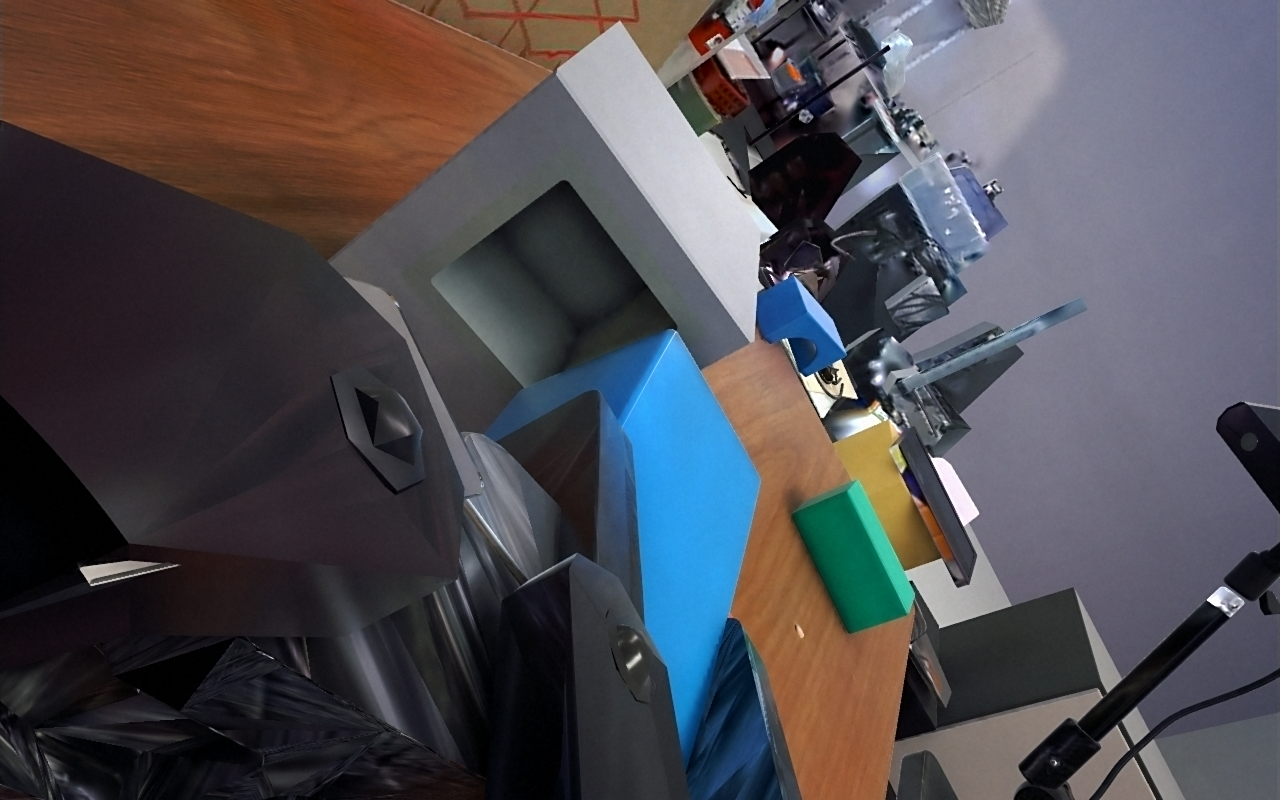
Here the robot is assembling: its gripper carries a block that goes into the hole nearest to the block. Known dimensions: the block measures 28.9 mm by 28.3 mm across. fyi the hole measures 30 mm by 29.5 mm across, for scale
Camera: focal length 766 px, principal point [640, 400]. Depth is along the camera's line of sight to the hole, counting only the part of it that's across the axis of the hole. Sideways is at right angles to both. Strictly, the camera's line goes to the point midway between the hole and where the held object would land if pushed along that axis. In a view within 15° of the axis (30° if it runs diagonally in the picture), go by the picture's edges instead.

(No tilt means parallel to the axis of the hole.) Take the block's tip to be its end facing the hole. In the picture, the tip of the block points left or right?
right
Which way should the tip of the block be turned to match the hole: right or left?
Left
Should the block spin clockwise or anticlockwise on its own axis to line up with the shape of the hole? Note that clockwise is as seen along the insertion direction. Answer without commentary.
Anticlockwise
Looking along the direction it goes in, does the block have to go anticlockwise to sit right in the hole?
Yes
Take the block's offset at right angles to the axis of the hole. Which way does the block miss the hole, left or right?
right
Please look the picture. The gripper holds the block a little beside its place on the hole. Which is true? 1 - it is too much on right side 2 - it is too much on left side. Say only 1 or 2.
1
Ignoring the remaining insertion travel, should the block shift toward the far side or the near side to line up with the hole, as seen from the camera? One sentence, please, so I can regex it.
It should shift toward the near side.
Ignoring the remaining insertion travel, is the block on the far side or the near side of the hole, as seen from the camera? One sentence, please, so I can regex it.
It is on the far side.
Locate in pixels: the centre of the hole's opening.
[553, 304]
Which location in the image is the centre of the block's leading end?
[639, 432]
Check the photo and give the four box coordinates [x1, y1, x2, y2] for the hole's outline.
[427, 177, 680, 409]
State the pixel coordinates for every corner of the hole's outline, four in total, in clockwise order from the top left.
[427, 280], [565, 177], [680, 328], [543, 409]
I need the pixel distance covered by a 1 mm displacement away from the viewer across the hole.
5.4
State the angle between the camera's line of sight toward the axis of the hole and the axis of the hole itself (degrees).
30
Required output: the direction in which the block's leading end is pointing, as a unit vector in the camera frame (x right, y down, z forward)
[0.28, -0.52, 0.81]
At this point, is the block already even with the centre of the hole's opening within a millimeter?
No
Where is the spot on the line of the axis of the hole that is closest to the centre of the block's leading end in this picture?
[527, 350]
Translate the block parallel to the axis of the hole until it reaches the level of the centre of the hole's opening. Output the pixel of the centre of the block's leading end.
[653, 380]
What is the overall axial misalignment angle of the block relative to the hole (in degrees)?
8
